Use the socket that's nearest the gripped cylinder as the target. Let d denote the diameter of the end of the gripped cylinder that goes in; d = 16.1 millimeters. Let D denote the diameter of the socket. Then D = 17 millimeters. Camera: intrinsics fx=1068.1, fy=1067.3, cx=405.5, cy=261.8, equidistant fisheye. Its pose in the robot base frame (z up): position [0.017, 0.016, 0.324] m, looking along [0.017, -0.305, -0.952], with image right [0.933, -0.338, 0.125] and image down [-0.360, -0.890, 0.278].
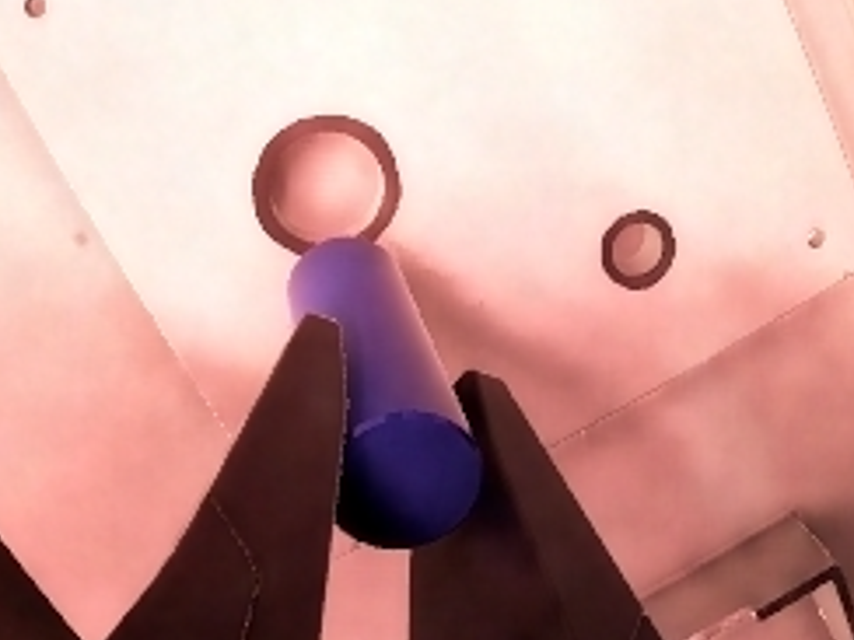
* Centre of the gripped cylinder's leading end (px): (345, 289)
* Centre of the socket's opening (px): (326, 189)
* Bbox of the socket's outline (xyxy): [268, 131, 384, 245]
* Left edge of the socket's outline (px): (267, 191)
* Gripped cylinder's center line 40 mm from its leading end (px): (389, 434)
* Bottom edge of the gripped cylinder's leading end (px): (345, 342)
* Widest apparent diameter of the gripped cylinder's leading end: 116 px
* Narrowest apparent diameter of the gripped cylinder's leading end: 106 px
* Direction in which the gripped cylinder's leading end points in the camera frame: [-0.17, -0.35, 0.92]
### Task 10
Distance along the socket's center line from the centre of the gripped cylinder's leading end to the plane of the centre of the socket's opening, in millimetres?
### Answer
Can't tell exactly when looking along the axis: roughly 10 to 27 mm. A look from the side would help.
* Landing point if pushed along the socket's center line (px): (338, 263)
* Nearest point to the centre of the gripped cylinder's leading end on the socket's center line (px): (331, 209)
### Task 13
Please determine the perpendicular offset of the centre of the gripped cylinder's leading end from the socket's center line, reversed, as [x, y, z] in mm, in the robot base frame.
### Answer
[2.3, 11.2, 0.0]
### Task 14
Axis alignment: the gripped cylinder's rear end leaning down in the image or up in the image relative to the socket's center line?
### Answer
Down
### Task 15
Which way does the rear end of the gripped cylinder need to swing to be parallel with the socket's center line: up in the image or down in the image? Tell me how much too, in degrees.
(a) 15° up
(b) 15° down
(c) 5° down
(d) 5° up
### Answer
d
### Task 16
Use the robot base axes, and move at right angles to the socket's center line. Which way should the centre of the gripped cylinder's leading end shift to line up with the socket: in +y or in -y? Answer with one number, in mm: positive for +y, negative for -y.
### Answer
+11.2
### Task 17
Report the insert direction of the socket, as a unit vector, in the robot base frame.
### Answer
[0.00, 0.00, -1.00]
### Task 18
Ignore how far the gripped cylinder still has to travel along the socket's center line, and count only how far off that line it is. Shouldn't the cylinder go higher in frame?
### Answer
Yes
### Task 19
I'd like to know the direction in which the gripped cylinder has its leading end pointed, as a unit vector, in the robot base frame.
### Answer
[-0.01, 0.09, -1.00]
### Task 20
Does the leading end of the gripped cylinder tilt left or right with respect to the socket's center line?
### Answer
Left
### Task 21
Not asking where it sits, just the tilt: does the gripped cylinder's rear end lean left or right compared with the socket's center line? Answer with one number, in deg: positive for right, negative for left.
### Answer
+2
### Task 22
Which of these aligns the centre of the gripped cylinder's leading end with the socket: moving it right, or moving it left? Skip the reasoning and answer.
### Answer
Left
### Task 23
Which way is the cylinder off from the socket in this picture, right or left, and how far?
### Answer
Right, 1.6 mm
